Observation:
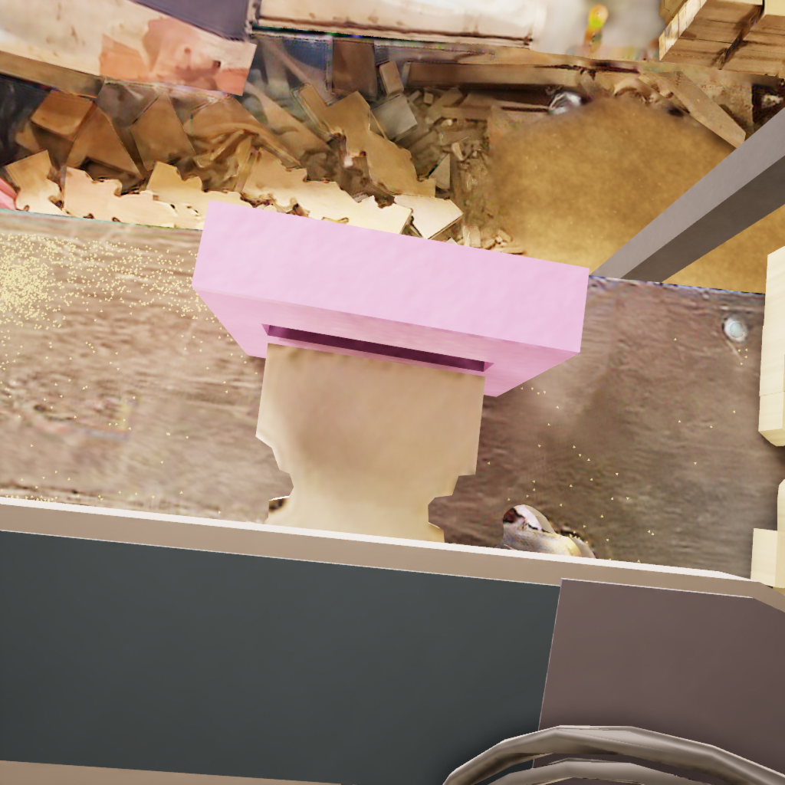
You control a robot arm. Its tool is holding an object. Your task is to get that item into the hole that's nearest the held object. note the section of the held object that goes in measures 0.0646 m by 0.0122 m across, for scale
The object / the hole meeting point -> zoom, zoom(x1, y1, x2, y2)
zoom(210, 150, 620, 560)
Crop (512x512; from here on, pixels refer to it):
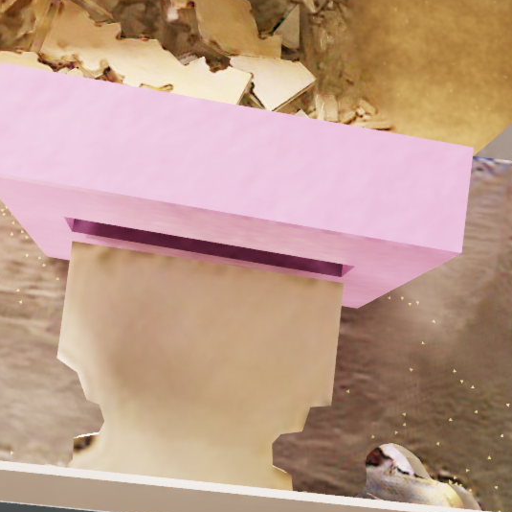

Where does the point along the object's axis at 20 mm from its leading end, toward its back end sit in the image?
[196, 347]

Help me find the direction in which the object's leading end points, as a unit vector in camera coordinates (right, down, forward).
[0.14, -0.98, 0.16]

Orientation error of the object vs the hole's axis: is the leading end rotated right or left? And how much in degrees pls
1 deg left

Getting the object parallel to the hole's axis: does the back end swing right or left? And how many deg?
1 deg left

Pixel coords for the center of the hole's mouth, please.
[209, 248]

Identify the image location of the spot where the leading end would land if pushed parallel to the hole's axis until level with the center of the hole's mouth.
[210, 252]

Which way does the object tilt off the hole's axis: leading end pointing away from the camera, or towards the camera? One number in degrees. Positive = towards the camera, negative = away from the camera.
-1

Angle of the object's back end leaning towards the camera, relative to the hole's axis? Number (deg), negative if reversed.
1

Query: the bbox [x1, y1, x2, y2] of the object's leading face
[72, 239, 343, 289]

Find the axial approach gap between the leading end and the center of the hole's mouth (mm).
3.4

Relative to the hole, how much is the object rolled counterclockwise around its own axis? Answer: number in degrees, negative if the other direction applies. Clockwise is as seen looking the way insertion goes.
0

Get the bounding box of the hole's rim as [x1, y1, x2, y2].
[63, 216, 355, 277]

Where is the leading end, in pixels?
[208, 265]
